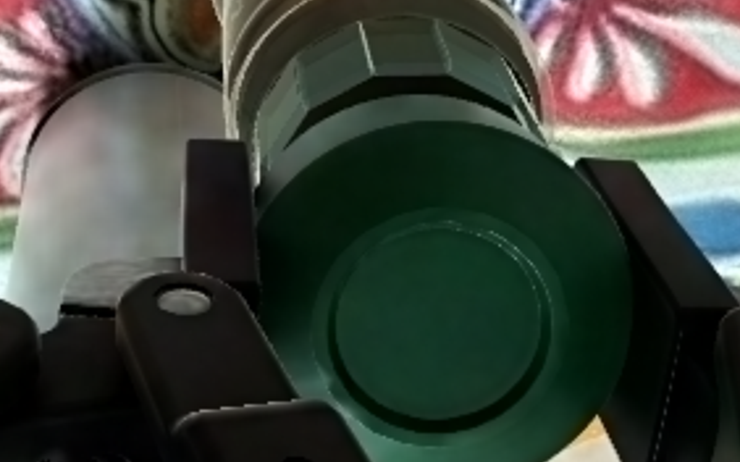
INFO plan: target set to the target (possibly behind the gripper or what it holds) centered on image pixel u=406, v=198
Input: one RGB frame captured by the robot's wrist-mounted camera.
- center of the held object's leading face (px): x=412, y=267
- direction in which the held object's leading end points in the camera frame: [0.04, -0.22, 0.97]
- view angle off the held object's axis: 21.2°
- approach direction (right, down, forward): [0.04, -0.43, 0.90]
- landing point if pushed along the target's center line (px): x=403, y=234
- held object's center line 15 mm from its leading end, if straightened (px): x=432, y=345

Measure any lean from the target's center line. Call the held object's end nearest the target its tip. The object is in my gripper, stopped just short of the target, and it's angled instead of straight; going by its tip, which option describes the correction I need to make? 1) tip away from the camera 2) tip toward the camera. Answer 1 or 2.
2

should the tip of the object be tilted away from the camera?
no

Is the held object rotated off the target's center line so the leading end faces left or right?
left

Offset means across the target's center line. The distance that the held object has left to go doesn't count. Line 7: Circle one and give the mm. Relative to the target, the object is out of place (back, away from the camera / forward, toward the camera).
Back, away from the camera, 4.6 mm

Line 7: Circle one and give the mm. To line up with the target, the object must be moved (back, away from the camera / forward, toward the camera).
Forward, toward the camera, 4.6 mm

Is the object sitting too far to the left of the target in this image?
Yes
